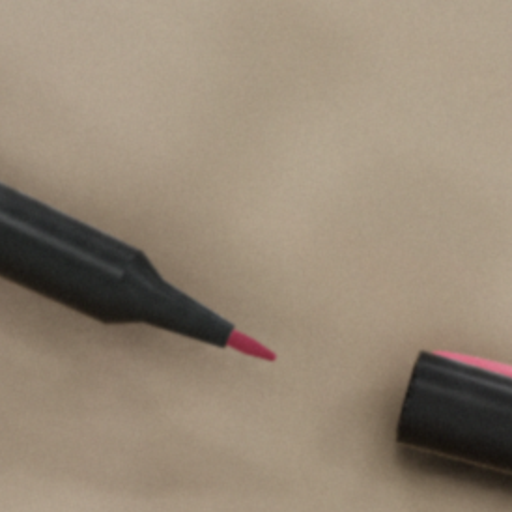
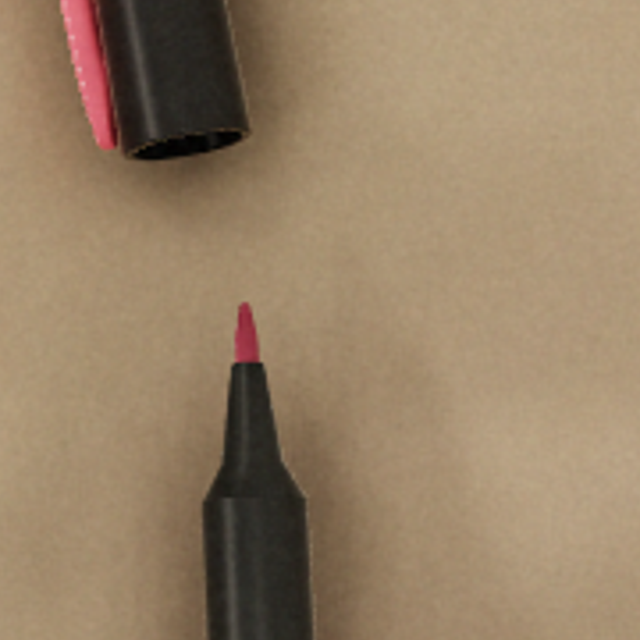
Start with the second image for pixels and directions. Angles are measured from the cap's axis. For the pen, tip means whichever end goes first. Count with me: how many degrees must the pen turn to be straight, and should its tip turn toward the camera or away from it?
6.1 degrees, toward the camera.

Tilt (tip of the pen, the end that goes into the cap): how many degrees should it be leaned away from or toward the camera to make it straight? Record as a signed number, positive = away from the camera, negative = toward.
-6.1°

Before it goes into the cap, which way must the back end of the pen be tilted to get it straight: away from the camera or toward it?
The back end must be tilted 6.1° away from the camera.

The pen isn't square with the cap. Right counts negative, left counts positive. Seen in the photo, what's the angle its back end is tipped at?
7.5°

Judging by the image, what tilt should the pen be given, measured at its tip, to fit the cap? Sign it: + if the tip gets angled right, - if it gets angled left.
-7.5°

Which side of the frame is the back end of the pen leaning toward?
Left

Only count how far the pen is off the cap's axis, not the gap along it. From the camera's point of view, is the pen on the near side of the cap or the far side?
The near side.

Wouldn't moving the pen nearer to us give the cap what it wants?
No

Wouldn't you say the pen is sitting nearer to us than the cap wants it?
Yes

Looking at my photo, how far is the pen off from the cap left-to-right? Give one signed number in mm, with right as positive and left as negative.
+2 mm

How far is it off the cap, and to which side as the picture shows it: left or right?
2 mm to the right
